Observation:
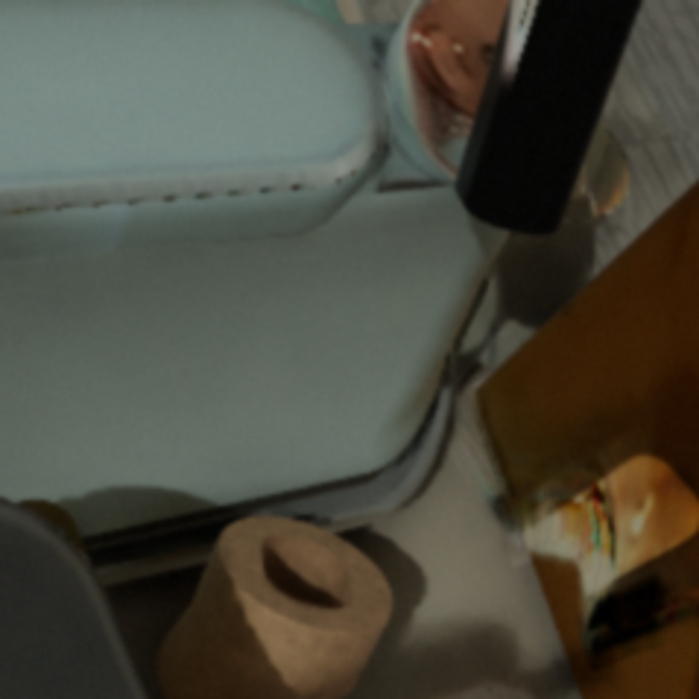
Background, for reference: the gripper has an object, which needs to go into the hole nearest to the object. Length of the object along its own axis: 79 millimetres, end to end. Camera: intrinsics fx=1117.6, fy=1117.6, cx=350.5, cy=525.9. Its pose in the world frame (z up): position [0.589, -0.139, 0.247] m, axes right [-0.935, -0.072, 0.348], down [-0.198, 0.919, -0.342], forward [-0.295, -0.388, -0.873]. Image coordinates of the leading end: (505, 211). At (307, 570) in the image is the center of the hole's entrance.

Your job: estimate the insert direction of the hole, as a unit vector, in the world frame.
[0.05, 0.58, -0.81]
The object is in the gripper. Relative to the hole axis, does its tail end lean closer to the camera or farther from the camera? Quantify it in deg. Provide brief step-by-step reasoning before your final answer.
If it were straight, the object would be seen about 79° from end-on
It's seen about 74° from end-on
Its tail end leans 79 - 74 = 5° closer to the camera, so its leading end points farther from the camera
Answer: closer, 5 deg
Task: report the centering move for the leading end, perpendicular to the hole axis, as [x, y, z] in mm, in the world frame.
[3.6, -4.9, -3.3]
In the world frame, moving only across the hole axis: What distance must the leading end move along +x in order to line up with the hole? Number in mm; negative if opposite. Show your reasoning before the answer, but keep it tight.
Move right ≈ -5.4 mm, along [-0.93, 0.31, 0.17]
Move farther from the camera ≈ 4.2 mm, along [-0.35, -0.75, -0.56]
x: -5.4 × -0.93 + 4.2 × -0.35 = 3.6 mm
Answer: 3.6
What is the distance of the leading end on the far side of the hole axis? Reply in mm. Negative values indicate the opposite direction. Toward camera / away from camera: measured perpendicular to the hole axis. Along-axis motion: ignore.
-4.2
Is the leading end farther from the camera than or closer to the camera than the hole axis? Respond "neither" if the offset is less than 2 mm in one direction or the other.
closer
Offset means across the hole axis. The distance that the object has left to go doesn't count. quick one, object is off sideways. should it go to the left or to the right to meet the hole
to the left
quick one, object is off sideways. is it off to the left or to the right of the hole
to the right
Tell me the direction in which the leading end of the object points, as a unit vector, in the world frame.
[-0.10, 0.54, -0.83]
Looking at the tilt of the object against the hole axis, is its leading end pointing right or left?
right
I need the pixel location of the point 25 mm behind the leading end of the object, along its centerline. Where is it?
(556, 52)
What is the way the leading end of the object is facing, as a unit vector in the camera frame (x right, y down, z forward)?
[-0.24, 0.80, 0.54]
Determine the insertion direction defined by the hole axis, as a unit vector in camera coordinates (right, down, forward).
[-0.37, 0.80, 0.47]
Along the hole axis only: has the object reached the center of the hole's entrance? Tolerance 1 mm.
no
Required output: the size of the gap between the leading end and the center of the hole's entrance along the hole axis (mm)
80.2 mm
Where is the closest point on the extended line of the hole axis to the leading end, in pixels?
(477, 193)
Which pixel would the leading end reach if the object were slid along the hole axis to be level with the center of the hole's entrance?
(327, 592)
